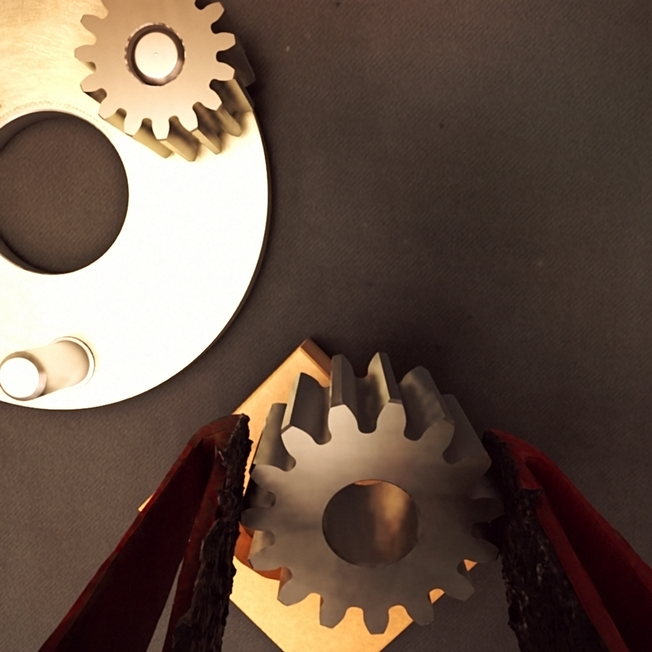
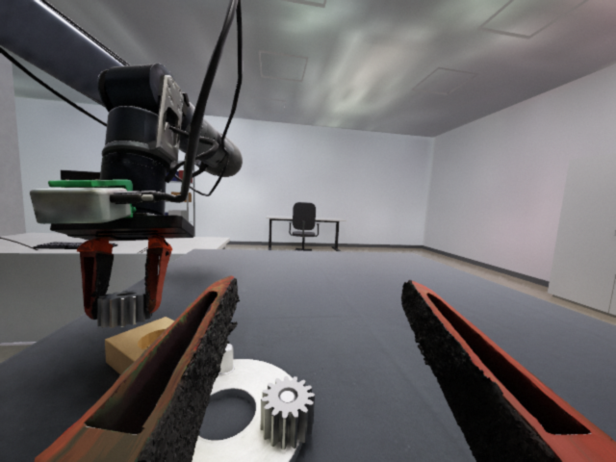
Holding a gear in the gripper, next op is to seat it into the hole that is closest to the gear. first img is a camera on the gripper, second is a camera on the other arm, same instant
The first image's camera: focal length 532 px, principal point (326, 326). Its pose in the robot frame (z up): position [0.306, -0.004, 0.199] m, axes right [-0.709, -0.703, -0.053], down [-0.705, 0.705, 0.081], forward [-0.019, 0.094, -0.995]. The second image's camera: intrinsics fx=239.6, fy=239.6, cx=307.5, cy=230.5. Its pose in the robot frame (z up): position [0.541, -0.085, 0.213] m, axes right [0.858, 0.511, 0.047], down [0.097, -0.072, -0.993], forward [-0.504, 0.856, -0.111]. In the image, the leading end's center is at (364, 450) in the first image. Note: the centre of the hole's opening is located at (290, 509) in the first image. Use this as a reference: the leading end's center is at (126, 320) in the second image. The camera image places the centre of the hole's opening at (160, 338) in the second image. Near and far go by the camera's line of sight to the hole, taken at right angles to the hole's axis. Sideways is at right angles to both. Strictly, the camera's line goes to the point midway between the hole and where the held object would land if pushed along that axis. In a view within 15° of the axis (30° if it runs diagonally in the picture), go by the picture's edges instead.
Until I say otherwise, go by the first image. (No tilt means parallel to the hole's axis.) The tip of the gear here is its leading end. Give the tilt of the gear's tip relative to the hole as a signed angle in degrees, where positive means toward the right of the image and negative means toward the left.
-3.0°
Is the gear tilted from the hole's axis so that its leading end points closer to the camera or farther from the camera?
closer
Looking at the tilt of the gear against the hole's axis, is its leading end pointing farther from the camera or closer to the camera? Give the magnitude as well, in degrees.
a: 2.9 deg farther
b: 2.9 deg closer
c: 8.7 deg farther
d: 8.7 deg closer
d
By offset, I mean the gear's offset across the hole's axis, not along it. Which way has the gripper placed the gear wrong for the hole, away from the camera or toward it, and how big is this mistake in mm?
Toward the camera, 32.3 mm.
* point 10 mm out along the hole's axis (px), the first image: (286, 525)
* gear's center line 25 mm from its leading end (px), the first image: (371, 523)
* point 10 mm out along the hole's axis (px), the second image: (160, 330)
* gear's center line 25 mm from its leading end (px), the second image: (126, 294)
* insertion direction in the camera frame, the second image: [-0.05, 0.99, 0.11]
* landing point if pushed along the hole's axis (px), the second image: (127, 356)
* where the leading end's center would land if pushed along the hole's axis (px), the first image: (361, 407)
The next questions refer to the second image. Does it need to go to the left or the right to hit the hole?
right
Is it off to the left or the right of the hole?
left
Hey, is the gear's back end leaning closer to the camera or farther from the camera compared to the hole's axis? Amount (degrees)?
farther, 9.0 deg
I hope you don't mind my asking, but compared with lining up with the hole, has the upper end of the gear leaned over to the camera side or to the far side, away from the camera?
Far side
